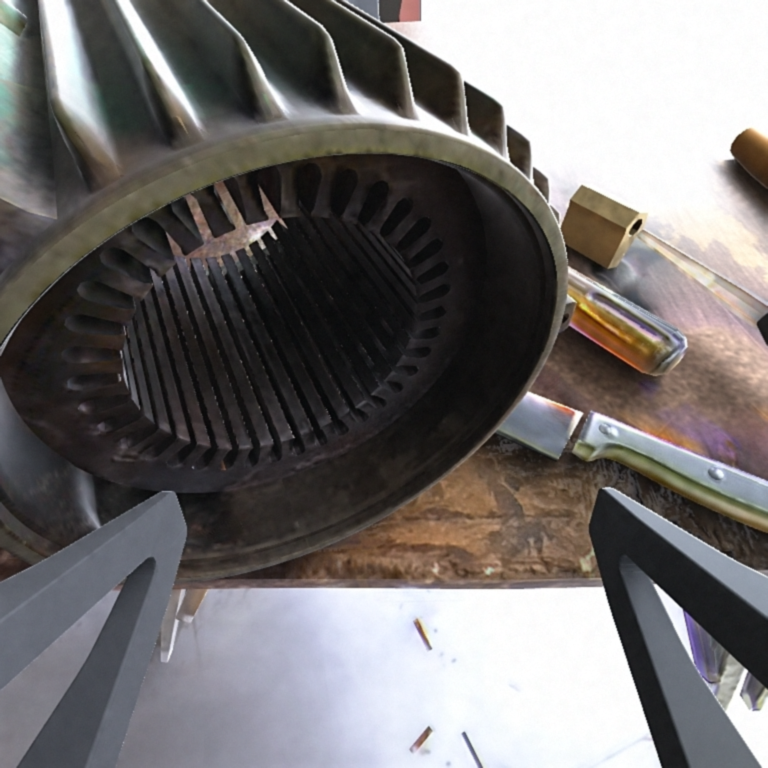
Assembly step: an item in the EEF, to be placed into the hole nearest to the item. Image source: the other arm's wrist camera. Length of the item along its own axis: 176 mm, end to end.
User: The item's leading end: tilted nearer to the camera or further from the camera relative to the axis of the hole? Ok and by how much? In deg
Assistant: 8° further
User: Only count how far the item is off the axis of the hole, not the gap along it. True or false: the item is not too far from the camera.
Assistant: False
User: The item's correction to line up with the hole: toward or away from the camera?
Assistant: Toward
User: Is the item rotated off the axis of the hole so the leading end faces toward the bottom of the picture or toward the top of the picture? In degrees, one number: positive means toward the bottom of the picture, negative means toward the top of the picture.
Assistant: -6
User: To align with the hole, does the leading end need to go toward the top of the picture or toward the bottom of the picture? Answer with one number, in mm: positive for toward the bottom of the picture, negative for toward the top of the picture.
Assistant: -1.3
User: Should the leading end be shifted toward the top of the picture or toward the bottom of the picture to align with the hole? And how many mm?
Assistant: 1.3 mm up
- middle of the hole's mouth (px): [635, 227]
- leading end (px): [641, 233]
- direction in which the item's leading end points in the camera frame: [-0.43, -0.70, 0.58]
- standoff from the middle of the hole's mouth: 3.4 mm
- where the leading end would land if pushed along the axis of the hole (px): [636, 230]
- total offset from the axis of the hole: 4.6 mm
